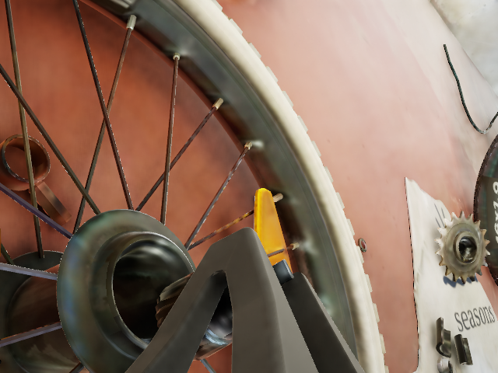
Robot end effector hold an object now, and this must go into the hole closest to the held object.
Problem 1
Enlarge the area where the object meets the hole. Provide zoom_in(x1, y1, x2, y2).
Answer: zoom_in(70, 143, 300, 373)
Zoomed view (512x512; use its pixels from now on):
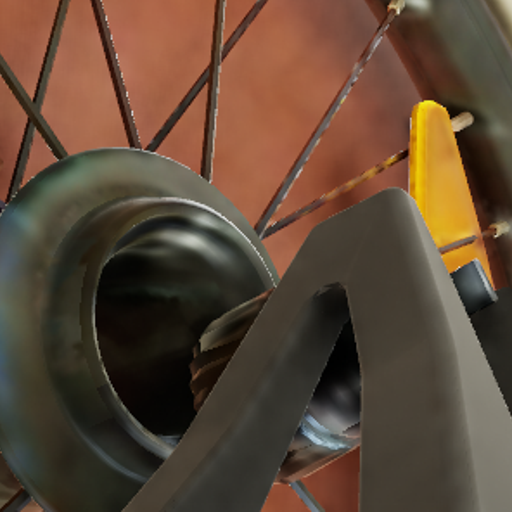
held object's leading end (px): (245, 405)
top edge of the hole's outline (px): (166, 210)
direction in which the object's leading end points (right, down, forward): [-0.78, 0.50, 0.38]
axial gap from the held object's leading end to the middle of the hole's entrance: 8 mm
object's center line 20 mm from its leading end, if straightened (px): (355, 375)
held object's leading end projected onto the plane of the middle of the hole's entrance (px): (205, 415)
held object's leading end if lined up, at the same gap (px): (235, 313)
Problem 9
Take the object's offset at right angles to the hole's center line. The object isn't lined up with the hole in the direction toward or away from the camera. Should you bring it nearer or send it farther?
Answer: Farther
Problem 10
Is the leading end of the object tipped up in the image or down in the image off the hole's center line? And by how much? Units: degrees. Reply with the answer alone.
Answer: 11 deg down
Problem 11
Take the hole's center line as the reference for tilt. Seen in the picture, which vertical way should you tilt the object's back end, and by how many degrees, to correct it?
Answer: Down, 11°
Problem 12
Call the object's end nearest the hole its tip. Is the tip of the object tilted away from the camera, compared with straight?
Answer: No
